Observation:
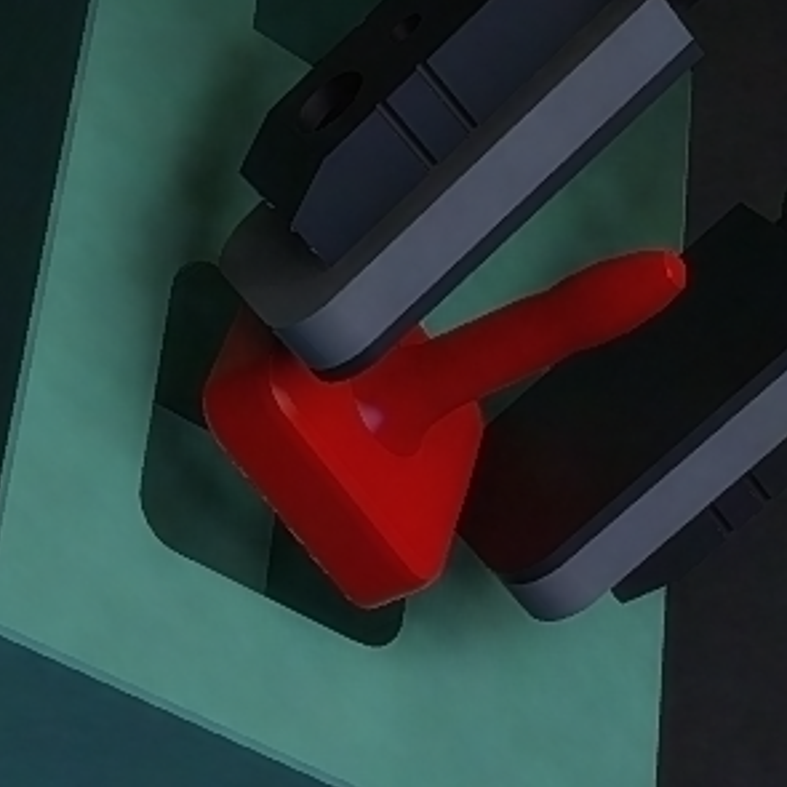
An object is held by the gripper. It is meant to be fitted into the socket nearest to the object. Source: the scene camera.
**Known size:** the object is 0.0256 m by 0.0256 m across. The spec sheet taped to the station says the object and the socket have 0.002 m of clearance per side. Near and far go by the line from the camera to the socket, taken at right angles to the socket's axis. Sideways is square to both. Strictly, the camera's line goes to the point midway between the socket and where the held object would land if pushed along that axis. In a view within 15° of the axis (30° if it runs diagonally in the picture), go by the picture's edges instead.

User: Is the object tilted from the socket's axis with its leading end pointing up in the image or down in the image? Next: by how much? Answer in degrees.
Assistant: up, 5 degrees

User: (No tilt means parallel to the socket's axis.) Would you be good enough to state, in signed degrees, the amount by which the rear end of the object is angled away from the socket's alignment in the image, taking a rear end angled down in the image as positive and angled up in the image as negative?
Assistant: +5°

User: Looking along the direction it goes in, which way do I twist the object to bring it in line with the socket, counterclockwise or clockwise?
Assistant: Twist it 19° counterclockwise.

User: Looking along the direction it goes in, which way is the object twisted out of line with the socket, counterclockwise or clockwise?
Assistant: It's twisted 19° clockwise out of line.

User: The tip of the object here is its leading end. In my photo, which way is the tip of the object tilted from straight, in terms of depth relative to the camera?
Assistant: Toward the camera

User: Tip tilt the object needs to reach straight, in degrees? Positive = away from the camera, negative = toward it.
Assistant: +11°

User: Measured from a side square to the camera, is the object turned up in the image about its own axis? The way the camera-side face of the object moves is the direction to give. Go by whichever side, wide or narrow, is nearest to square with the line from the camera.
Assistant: no

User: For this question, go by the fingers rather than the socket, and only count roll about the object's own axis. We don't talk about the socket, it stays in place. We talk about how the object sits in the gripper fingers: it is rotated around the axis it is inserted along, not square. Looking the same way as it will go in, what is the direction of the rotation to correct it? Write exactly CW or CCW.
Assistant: CCW

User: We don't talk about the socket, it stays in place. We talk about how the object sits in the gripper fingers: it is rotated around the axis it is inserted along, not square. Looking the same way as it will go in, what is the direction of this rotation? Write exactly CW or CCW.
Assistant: CW

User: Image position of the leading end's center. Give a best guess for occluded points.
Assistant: (314, 432)

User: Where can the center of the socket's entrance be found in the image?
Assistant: (289, 453)

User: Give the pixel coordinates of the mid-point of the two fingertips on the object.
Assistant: (445, 387)

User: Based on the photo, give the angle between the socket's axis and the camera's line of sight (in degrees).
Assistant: 47 degrees

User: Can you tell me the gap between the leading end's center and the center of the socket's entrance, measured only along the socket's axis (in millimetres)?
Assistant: 4.4 mm

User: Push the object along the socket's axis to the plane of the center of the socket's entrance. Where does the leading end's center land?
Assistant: (282, 450)
